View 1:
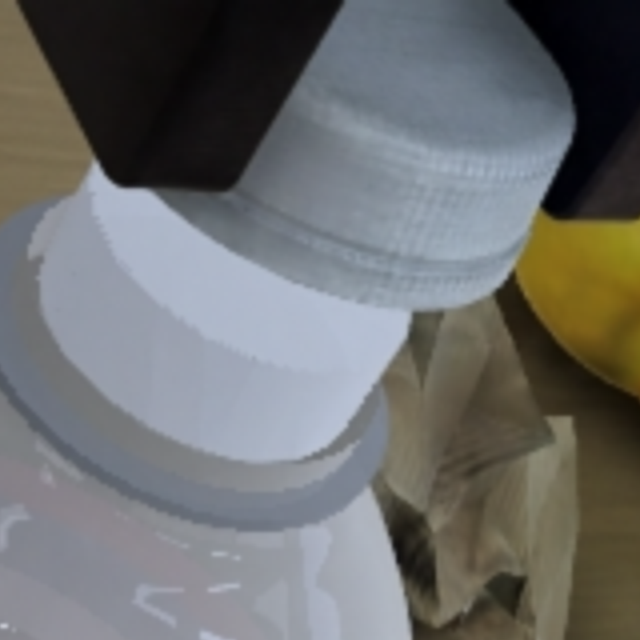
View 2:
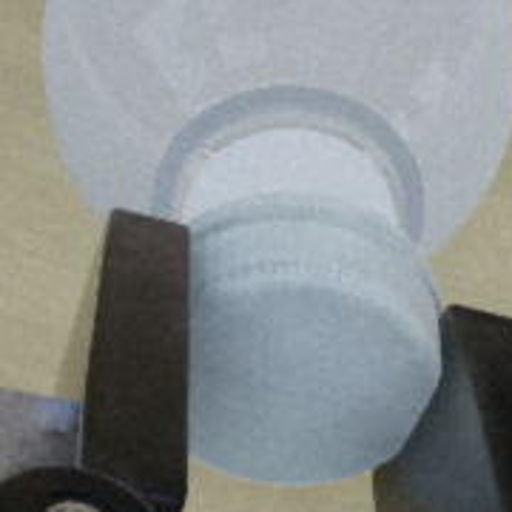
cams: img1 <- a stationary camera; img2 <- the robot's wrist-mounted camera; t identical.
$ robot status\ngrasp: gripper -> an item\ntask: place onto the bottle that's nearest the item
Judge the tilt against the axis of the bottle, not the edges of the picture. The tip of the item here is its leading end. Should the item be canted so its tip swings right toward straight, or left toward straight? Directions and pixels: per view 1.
Left
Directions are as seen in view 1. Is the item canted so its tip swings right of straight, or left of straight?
Right
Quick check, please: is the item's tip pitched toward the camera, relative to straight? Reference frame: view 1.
Yes
